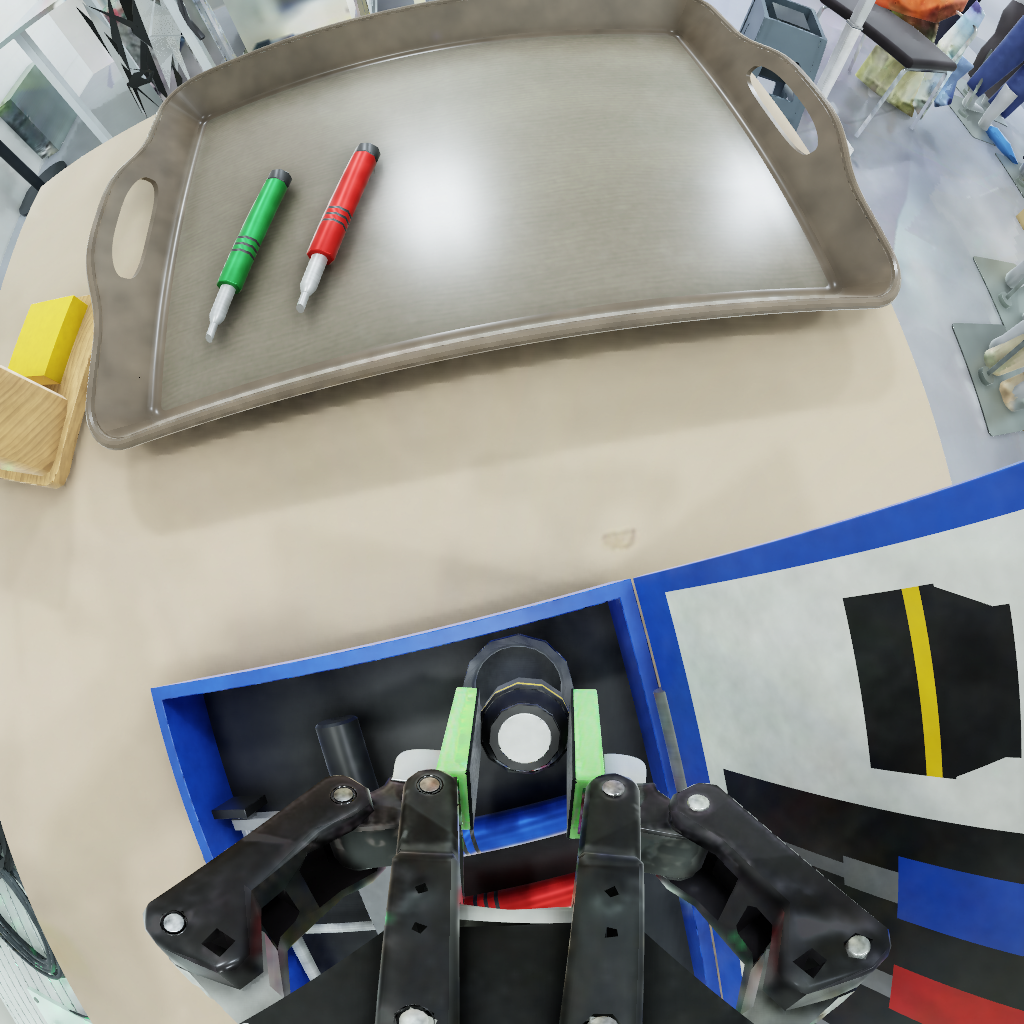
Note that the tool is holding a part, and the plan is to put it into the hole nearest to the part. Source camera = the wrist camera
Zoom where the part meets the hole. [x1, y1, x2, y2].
[430, 600, 640, 810]
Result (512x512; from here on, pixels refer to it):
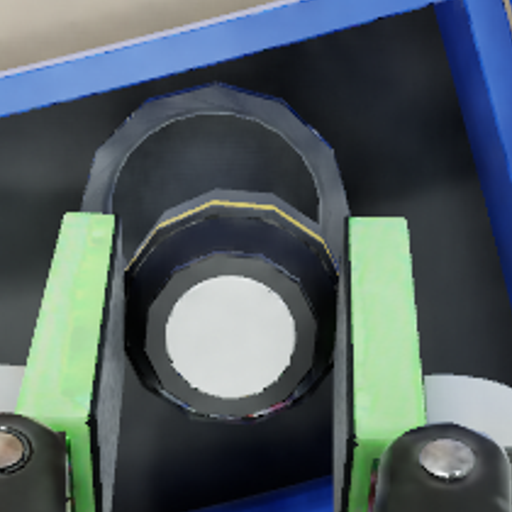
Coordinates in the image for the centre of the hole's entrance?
(214, 218)
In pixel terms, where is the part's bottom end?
(234, 290)
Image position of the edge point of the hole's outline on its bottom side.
(214, 323)
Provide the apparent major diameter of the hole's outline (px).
220 px
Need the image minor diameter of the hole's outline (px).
210 px
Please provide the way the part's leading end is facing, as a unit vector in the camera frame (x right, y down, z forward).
[0.05, 0.17, 0.98]
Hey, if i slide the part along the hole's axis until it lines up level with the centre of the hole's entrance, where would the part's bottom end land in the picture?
(235, 270)
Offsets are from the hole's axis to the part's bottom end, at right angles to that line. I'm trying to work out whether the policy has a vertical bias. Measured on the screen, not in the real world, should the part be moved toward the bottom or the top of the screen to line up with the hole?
Top
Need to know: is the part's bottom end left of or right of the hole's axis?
right
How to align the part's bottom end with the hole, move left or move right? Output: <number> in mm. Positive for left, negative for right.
+3.0
